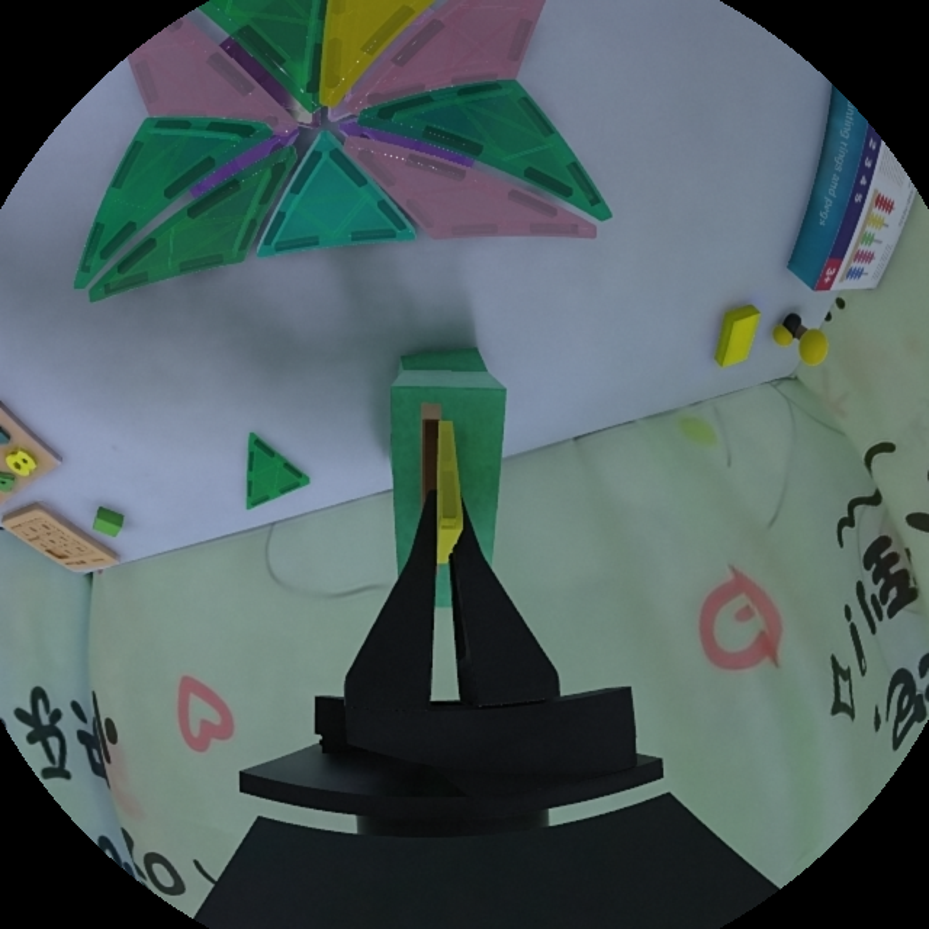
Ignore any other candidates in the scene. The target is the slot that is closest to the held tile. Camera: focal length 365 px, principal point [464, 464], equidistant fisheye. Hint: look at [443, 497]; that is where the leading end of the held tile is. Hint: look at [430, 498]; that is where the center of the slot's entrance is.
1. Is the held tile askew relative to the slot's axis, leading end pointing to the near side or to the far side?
Near side
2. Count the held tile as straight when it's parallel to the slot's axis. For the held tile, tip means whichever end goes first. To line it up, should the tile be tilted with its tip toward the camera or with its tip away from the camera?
Tilt it 3.6° with its tip away from the camera.
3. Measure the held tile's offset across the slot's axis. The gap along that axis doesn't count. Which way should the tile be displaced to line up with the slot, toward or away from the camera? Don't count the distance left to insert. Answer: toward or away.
away
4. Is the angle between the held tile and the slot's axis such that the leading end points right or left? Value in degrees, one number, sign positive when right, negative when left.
0.3
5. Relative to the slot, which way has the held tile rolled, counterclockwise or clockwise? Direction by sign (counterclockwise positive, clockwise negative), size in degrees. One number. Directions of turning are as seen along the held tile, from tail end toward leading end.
-0.3
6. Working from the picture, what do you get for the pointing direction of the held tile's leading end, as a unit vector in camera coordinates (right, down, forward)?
[-0.06, -0.42, 0.90]
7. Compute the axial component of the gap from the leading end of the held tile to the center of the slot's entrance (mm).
3 mm
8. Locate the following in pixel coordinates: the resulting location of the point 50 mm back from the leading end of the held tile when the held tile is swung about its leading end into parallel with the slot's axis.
[446, 567]
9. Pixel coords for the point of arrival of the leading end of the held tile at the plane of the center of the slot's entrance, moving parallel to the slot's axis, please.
[443, 494]
